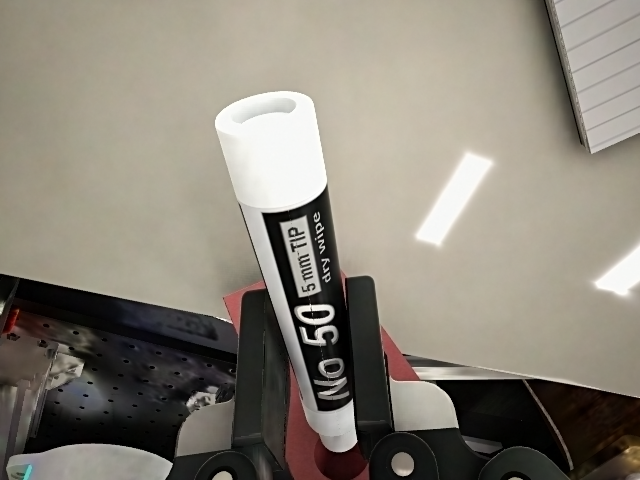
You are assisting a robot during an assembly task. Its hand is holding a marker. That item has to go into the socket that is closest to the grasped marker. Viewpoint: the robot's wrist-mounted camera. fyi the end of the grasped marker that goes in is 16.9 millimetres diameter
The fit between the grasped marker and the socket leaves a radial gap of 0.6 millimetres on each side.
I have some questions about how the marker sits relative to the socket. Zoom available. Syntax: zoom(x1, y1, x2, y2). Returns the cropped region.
zoom(210, 250, 440, 480)
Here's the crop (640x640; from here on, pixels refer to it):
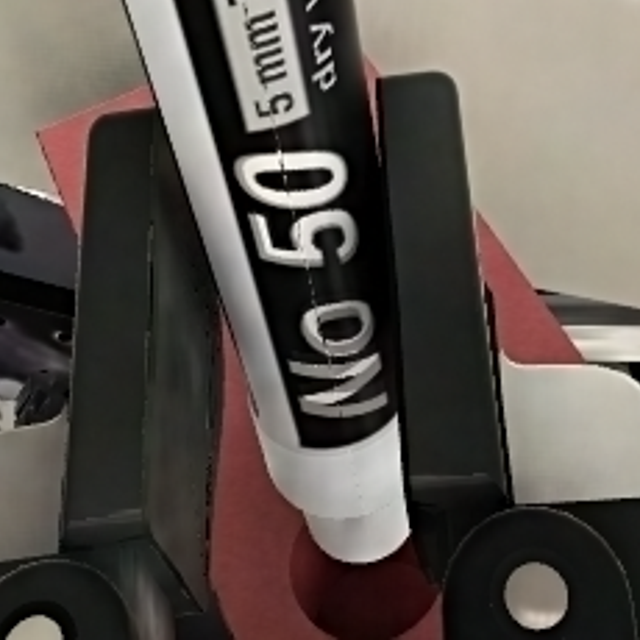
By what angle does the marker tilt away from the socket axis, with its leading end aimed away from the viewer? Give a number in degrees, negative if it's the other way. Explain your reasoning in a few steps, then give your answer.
If it were straight, the marker would be seen about 28° from end-on
It's seen about 32° from end-on
Its back end leans 32 - 28 = 4° away from the viewer, so its leading end points toward the viewer
Answer: -4
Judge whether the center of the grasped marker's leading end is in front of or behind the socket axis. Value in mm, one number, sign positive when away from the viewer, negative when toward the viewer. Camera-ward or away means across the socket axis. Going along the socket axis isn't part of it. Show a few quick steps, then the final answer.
Leading end at (361, 511), socket at (366, 562)
Gap along the axis ≈ 10.5 mm
Pushed straight in, it lands at (372, 556)
Its miss has a component of 4.4 px away from the viewer
Scale that way ≈ 8.47 px/mm
Offset = 4.4 / 8.47 = 0.5 mm
Answer: +0.5
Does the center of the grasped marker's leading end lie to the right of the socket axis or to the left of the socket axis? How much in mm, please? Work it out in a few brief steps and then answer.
Leading end at (361, 511), socket at (366, 562)
Gap along the axis ≈ 10.5 mm
Pushed straight in, it lands at (372, 556)
Its miss has a component of 7.4 px to the right
Scale that way ≈ 8.7 px/mm
Offset = 7.4 / 8.7 = 0.9 mm
Answer: 0.9 mm right
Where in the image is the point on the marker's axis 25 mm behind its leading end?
(328, 371)
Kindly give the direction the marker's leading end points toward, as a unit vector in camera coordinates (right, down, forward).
[0.15, 0.79, 0.59]
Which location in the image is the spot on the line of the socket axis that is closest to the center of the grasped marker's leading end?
(355, 517)
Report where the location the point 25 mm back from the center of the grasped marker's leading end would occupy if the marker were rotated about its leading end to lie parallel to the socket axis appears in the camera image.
(329, 385)
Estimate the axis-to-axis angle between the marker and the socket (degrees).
4
